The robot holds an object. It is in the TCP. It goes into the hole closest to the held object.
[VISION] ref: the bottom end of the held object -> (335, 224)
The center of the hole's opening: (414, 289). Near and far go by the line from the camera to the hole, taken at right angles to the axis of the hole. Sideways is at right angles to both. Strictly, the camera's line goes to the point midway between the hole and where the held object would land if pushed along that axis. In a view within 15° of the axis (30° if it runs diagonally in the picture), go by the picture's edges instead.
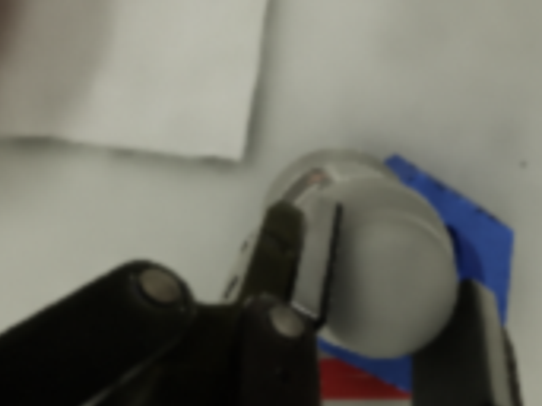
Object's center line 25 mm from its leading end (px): (350, 243)
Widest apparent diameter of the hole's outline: 146 px
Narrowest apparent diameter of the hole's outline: 133 px
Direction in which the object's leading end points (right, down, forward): [-0.20, -0.19, 0.96]
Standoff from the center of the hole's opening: 3.9 mm
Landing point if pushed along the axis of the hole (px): (334, 220)
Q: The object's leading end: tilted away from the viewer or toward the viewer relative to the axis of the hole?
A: Away
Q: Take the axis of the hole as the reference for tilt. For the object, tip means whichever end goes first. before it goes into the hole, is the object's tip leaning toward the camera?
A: no
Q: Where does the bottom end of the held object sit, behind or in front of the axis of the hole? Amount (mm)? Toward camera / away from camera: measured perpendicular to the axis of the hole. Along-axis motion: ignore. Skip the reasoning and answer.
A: 31.2 mm in front
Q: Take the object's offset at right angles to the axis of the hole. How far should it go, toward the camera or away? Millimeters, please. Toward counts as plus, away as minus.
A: -31.2 mm
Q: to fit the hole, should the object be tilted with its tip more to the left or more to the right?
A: right
